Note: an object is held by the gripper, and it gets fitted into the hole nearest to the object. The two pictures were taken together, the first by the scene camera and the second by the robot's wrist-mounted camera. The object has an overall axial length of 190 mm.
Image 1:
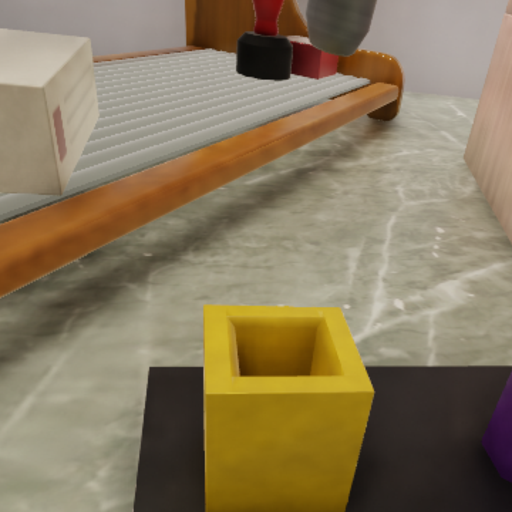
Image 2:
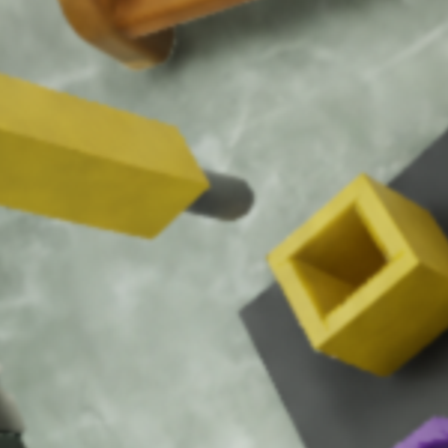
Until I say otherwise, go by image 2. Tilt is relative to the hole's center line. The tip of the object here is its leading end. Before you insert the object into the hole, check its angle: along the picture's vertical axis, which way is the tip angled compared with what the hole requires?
Up
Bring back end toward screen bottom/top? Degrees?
Toward screen top, 8°
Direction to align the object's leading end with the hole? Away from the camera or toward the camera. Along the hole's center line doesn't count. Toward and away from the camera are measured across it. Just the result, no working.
Away
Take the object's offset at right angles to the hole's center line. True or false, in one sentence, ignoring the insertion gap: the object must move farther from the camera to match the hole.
True, it must move farther from the camera.
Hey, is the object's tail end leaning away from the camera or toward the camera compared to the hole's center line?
Toward
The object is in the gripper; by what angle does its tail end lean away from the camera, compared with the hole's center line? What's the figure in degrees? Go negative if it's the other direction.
-2
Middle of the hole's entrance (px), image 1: x=282, y=344
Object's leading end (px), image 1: x=331, y=49
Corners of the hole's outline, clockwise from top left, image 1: x=229, y=317, x=322, y=318, x=340, y=374, x=234, y=374
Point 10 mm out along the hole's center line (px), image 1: x=287, y=291
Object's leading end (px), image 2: x=242, y=201
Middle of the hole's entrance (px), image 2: x=339, y=260
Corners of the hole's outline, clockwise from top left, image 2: x=290, y=257, x=354, y=202, x=391, y=261, x=323, y=318
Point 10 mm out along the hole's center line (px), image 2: x=314, y=247
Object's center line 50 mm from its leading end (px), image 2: x=52, y=154
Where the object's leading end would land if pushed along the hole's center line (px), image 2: x=356, y=261
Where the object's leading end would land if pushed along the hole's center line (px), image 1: x=296, y=335
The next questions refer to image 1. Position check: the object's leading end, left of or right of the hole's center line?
Right
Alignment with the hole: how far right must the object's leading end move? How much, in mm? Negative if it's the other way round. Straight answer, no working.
-2
